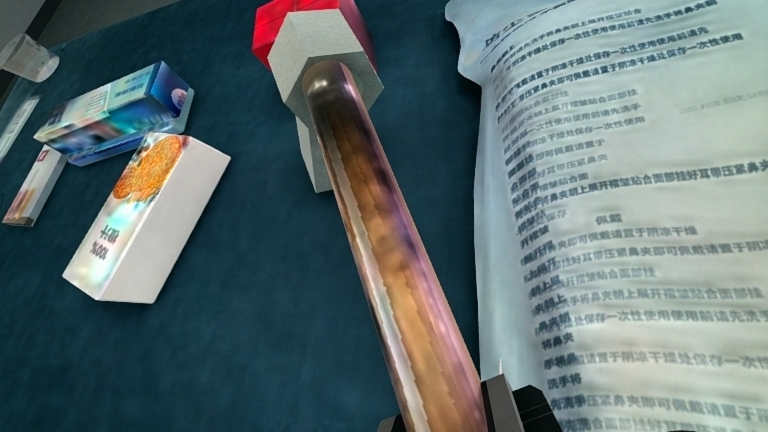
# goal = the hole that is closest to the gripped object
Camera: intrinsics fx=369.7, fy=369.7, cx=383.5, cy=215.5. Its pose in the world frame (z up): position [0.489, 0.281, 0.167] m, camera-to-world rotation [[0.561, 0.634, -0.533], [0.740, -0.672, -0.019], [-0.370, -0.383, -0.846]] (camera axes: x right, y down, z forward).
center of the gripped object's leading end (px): [326, 81]
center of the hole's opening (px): [336, 95]
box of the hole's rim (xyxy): [308, 69, 362, 118]
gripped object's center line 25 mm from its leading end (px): [339, 116]
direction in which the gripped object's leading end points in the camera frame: [-0.30, -0.81, 0.51]
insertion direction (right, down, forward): [-0.36, -0.78, 0.51]
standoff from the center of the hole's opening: 0.21 cm
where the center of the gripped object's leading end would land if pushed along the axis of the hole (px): [325, 78]
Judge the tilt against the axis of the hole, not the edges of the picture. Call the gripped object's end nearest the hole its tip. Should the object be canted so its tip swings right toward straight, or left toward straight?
Left
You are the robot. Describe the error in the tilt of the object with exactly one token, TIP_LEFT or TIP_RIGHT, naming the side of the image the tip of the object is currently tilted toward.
TIP_RIGHT
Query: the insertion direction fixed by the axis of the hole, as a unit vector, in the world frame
[-0.97, 0.24, 0.00]
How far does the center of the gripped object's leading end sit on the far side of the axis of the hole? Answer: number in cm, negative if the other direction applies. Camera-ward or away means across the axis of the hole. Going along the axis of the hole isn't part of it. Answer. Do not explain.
-1.15
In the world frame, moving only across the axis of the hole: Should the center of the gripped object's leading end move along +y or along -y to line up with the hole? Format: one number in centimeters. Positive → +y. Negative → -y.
-0.05
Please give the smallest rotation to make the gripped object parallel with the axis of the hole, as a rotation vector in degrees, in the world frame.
[0, 0, 4]
